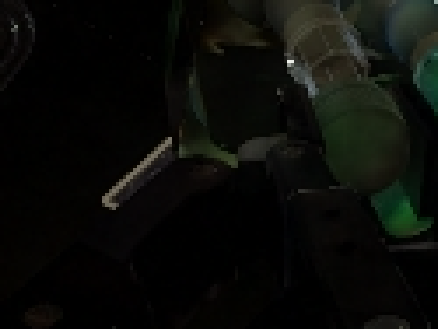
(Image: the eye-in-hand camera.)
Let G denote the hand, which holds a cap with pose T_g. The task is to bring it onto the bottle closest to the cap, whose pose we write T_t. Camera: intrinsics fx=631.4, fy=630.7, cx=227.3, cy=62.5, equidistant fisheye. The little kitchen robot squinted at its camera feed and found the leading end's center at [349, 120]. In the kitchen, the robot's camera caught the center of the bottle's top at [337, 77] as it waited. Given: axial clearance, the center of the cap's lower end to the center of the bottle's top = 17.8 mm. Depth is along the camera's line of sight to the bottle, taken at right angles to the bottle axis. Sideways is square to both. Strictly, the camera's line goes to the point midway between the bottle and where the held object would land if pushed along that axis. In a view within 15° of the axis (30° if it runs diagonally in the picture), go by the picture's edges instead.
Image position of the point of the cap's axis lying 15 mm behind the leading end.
[360, 145]
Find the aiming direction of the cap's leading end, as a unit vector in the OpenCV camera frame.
[-0.01, -0.34, 0.94]
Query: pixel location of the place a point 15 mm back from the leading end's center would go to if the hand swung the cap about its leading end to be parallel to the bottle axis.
[367, 158]
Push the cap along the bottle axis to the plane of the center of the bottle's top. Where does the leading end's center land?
[330, 80]
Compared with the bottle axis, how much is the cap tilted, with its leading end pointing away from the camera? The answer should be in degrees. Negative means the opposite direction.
+18
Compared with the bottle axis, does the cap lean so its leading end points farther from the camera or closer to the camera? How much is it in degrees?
18° farther
